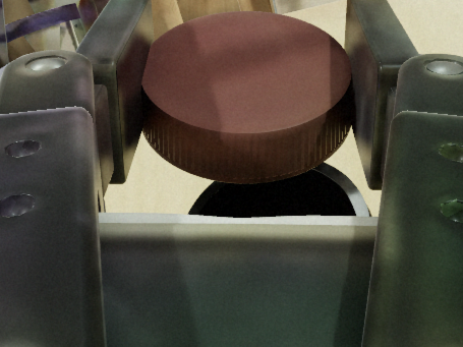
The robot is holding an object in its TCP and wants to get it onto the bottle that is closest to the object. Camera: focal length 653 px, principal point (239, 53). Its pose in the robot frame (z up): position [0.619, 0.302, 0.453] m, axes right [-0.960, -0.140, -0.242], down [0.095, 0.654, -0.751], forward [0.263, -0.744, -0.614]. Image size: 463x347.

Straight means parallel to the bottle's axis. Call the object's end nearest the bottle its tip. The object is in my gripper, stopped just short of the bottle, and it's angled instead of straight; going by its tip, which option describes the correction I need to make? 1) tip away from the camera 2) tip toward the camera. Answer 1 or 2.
1
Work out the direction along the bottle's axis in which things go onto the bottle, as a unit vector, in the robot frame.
[0.00, 0.00, -1.00]
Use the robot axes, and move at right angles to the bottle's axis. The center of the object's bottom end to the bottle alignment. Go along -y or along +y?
+y
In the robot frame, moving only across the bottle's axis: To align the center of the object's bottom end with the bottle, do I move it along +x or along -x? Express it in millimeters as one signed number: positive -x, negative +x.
5.6
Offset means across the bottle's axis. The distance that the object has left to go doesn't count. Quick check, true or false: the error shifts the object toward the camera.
False
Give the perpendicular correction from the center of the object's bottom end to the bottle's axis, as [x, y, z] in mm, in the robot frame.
[-5.6, 22.0, 0.0]
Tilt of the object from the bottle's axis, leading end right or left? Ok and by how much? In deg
14° left
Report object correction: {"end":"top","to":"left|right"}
{"end":"top","to":"left"}
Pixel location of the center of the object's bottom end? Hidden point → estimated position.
(245, 108)
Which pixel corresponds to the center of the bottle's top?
(271, 229)
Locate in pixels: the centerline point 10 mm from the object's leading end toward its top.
(245, 66)
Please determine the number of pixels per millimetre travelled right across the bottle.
5.6
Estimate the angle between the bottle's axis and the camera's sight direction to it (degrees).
37
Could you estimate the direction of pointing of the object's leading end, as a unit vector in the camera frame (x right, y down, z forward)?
[0.01, 0.83, 0.56]
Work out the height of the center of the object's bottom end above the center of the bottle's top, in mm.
8.9
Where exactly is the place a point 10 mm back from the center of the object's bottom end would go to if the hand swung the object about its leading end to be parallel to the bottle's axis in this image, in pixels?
(233, 70)
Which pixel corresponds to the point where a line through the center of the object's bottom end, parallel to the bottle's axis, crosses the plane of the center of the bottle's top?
(255, 138)
